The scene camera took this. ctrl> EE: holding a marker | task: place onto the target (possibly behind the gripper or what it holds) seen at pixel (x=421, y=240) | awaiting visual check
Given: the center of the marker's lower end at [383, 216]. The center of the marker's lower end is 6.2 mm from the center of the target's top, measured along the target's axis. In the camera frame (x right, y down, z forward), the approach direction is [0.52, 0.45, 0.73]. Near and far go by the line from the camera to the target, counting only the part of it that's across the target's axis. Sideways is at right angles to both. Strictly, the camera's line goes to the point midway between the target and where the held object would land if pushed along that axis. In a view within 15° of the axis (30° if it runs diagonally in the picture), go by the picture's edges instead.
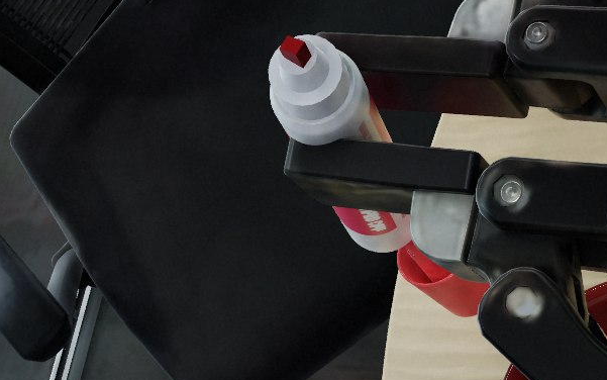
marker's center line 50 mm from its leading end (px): [350, 154]
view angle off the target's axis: 38.6 degrees
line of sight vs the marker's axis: 16.4 degrees
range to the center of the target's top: 34.2 cm
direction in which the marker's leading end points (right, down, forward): [0.20, 0.26, 0.95]
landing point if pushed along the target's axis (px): [396, 227]

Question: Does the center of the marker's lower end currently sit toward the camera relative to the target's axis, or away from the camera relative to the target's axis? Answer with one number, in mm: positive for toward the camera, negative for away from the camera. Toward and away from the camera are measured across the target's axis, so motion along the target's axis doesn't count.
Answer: -8

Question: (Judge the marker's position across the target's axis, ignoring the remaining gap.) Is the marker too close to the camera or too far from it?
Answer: Too far

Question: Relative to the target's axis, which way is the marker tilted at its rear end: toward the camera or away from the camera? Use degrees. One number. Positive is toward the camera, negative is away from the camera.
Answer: 24.8

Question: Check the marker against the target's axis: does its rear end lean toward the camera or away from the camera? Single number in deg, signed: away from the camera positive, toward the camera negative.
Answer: -24.8
